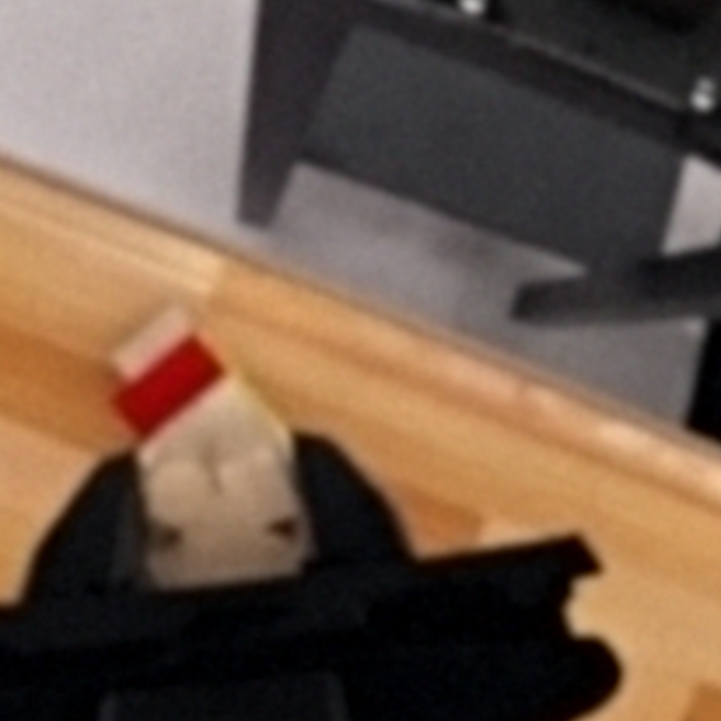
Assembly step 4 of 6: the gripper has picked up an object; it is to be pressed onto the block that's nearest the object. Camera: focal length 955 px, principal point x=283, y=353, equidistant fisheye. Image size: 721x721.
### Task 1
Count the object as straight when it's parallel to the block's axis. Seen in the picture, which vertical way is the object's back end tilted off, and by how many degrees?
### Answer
Down, 10°

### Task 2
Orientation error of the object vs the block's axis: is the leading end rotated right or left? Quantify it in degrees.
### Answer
0°

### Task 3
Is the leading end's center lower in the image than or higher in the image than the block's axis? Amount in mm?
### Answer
higher, 0.3 mm
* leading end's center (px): x=221, y=483
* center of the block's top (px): x=222, y=464
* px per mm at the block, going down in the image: 4.2
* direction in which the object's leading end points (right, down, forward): [-0.06, -0.18, 0.98]
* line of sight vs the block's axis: 7°

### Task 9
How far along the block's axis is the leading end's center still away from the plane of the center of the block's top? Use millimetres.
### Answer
Can't tell exactly from nearly end-on: about 21 to 44 mm. A side view would help.
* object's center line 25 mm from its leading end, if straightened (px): x=220, y=503
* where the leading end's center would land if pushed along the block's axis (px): x=221, y=462
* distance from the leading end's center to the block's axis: 0.4 mm
